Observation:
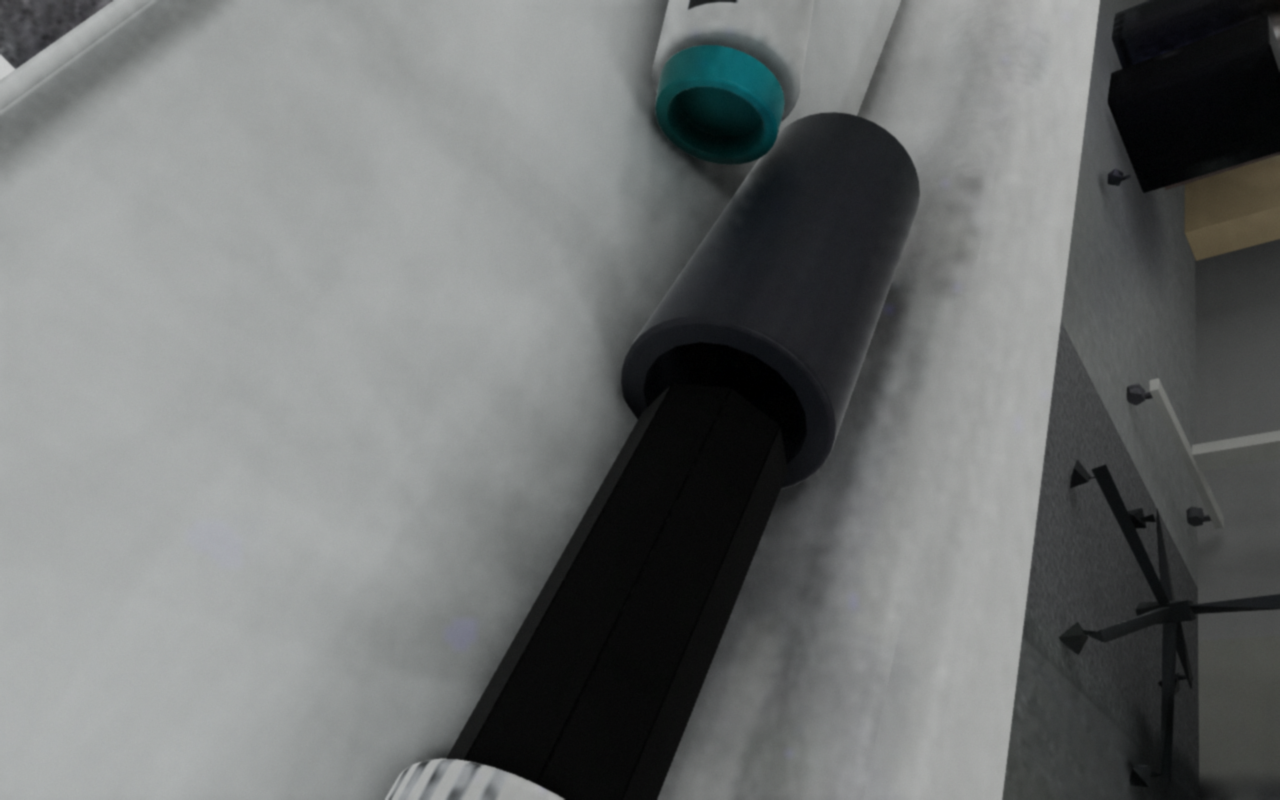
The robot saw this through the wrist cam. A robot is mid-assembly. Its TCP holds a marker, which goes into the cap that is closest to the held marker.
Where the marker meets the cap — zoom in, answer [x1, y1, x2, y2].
[370, 120, 1050, 800]
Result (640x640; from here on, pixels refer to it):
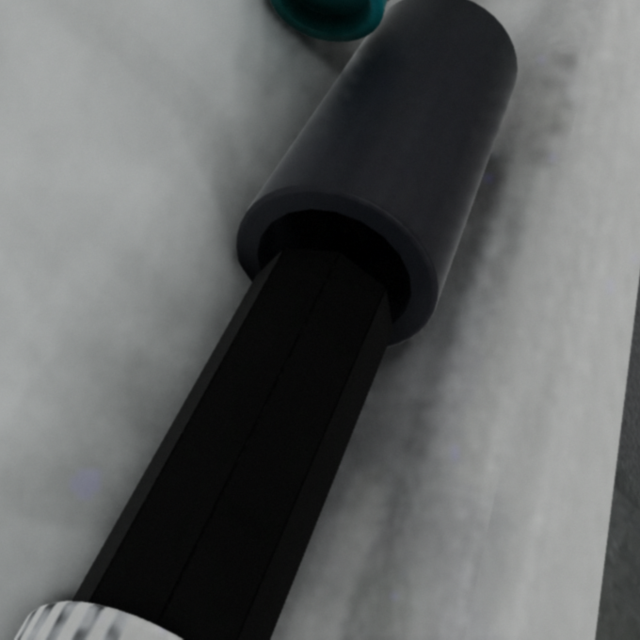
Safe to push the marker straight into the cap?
No. Shift the marker 1.6 mm to the near side. Then push it straight in.
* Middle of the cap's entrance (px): (333, 271)
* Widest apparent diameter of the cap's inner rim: 161 px
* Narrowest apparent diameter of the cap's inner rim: 112 px
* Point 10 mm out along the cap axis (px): (296, 344)
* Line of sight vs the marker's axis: 47°
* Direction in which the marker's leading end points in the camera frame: [0.37, -0.63, 0.68]
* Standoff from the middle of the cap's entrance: 2.7 mm
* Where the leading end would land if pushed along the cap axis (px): (333, 284)
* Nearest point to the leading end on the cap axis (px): (324, 290)
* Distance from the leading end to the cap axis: 1.6 mm
